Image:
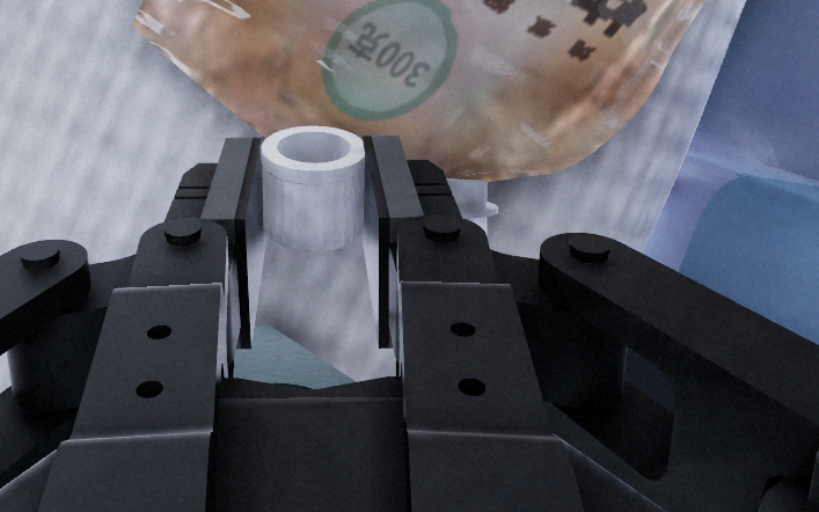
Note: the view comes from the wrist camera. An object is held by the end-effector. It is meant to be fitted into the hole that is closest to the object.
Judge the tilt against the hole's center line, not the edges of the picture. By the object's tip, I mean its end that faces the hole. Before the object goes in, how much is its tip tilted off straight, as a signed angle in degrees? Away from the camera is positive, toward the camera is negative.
+20°
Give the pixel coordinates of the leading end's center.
(313, 227)
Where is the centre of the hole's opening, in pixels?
(275, 402)
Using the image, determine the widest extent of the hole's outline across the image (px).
106
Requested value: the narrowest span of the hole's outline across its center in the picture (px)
42
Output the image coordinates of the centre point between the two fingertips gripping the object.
(313, 199)
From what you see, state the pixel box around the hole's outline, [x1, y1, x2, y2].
[222, 383, 327, 424]
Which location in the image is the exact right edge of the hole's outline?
(328, 403)
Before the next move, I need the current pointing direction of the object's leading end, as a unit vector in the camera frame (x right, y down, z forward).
[0.00, 0.94, 0.35]
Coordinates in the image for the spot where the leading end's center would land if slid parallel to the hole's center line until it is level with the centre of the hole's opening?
(312, 403)
